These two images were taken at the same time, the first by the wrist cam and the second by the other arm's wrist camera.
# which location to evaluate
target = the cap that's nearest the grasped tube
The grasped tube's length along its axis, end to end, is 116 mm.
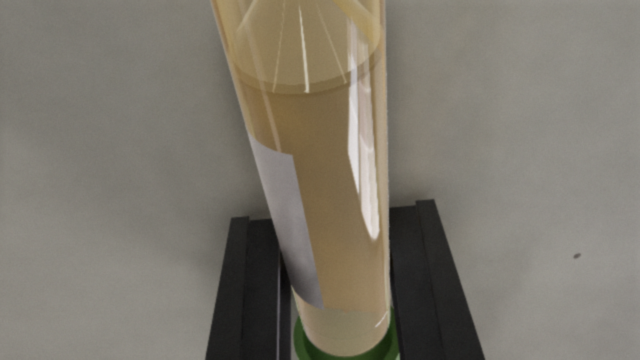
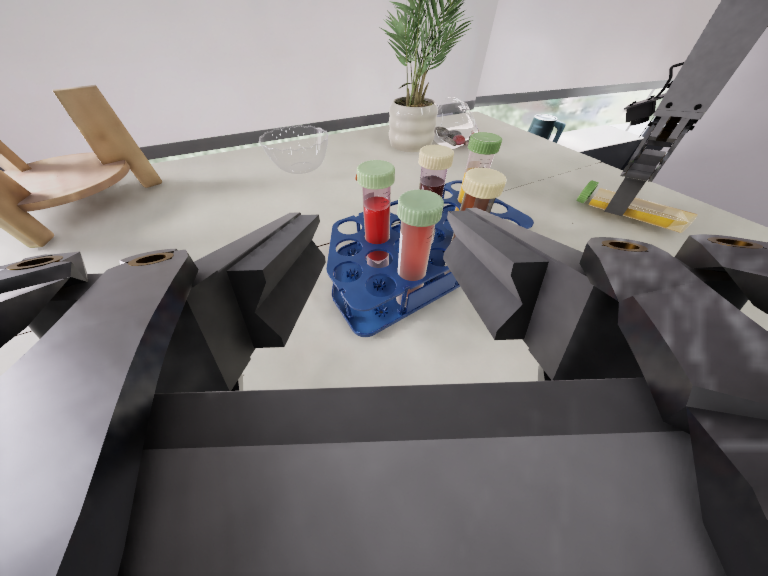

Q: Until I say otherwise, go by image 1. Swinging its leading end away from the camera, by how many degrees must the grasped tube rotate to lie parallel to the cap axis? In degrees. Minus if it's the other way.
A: -4.3

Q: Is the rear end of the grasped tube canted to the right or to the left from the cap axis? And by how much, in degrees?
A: left, 1.3°

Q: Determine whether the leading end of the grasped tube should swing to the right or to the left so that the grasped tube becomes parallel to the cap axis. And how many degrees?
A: left, 1.3°
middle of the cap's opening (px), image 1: (347, 332)
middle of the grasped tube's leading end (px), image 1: (345, 314)
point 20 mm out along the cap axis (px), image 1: (343, 297)
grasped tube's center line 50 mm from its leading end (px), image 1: (331, 217)
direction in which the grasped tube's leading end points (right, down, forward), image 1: [0.11, 0.65, 0.75]
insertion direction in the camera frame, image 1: [0.09, 0.71, 0.70]
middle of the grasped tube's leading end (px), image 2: (594, 196)
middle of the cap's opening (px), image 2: (591, 193)
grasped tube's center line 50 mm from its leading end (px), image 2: (631, 207)
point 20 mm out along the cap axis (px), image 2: (604, 198)
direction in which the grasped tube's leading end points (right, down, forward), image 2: [-0.70, -0.51, 0.50]
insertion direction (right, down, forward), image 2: [-0.69, -0.57, 0.45]
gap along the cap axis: 5.9 mm
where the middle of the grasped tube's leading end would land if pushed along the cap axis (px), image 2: (590, 195)
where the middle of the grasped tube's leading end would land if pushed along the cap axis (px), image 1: (346, 324)

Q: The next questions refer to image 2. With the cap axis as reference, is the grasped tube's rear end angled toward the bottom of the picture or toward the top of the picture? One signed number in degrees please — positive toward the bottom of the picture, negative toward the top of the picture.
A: -4.5

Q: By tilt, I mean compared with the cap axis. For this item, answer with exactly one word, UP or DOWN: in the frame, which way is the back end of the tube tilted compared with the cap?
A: UP
